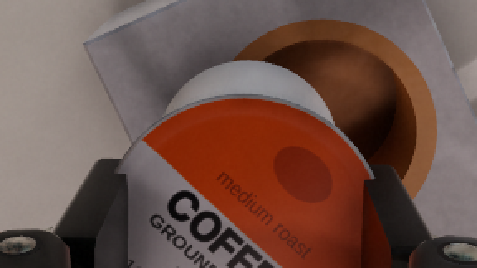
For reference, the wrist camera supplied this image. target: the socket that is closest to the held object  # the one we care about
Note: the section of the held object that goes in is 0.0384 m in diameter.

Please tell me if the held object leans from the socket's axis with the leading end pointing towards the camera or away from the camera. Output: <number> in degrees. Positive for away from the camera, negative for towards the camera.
+1

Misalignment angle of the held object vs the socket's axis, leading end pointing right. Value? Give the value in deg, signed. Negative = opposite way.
0

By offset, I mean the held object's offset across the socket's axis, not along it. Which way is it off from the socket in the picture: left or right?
Left

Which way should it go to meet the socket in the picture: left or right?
Right

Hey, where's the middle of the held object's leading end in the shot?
[247, 147]

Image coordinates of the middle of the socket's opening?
[321, 133]

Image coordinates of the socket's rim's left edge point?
[226, 142]

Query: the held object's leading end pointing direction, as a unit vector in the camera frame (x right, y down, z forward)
[-0.01, -0.09, 1.00]

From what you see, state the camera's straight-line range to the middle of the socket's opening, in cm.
18.7 cm

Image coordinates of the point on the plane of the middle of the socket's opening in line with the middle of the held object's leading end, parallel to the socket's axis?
[248, 136]

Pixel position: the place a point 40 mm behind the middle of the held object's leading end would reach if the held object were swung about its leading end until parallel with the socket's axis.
[243, 226]

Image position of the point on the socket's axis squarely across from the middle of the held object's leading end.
[324, 144]
